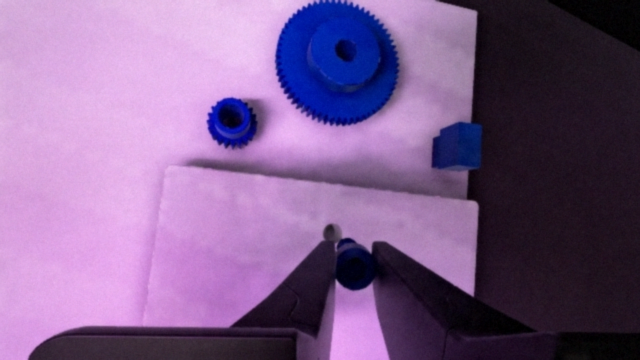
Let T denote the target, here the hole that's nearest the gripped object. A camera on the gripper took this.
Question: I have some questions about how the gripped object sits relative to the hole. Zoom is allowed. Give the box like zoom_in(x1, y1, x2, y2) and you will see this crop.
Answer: zoom_in(280, 180, 400, 300)
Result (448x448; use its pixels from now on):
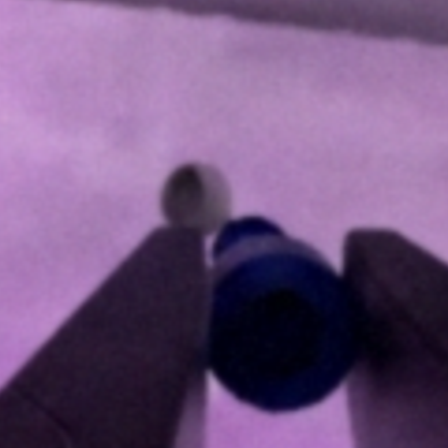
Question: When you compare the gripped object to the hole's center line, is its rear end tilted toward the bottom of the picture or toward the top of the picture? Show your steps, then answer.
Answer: Leading end at (251, 255)
20 mm back along its center line: (268, 305)
If it were straight, that would be at (318, 281)
The difference has a component of 23.0 px toward the bottom of the picture
At about 11.83 px/mm, that's 23.0 / 11.83 = 1.9 mm
Its rear end leans asin(1.9 / 20) = 5° that way, so its leading end points toward the top of the picture
Answer: Down
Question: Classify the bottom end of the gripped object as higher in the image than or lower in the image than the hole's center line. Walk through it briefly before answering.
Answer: Leading end at (251, 255), hole at (197, 200)
Gap along the axis ≈ 27.4 mm
Pushed straight in, it lands at (185, 230)
Its miss has a component of 30.4 px toward the bottom of the picture
Scale that way ≈ 8.28 px/mm
Offset = 30.4 / 8.28 = 3.7 mm
Answer: Lower
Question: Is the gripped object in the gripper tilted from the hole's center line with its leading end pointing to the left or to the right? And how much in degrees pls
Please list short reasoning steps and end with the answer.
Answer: Leading end at (251, 255)
20 mm back along its center line: (268, 305)
If it were straight, that would be at (318, 281)
The difference has a component of 47.9 px to the left
At about 11.1 px/mm, that's 47.9 / 11.1 = 4.3 mm
Its rear end leans asin(4.3 / 20) = 12° that way, so its leading end points to the right
Answer: 12° right
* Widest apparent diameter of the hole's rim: 75 px
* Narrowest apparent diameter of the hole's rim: 70 px
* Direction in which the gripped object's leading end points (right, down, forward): [0.00, -0.01, 1.00]
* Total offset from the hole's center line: 4.0 mm
